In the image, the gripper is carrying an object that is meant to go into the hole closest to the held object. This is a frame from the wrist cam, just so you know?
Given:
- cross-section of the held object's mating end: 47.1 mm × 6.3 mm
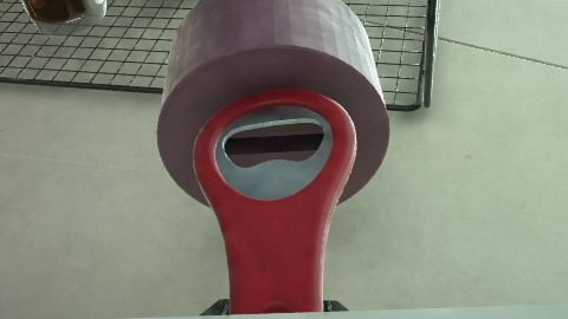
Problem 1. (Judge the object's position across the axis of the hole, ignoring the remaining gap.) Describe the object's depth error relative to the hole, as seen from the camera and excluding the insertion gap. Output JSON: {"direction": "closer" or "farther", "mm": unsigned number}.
{"direction": "closer", "mm": 21.6}
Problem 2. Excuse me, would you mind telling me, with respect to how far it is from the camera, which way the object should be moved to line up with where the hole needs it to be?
Farther from the camera
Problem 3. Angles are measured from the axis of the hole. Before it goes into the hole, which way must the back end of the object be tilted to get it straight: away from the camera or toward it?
The back end must be tilted 2° toward the camera.
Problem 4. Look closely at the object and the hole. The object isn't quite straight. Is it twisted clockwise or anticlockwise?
anticlockwise
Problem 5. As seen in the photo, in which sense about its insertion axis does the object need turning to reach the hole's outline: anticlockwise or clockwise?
clockwise
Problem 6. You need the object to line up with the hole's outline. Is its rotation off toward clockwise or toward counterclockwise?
It's off toward counterclockwise.
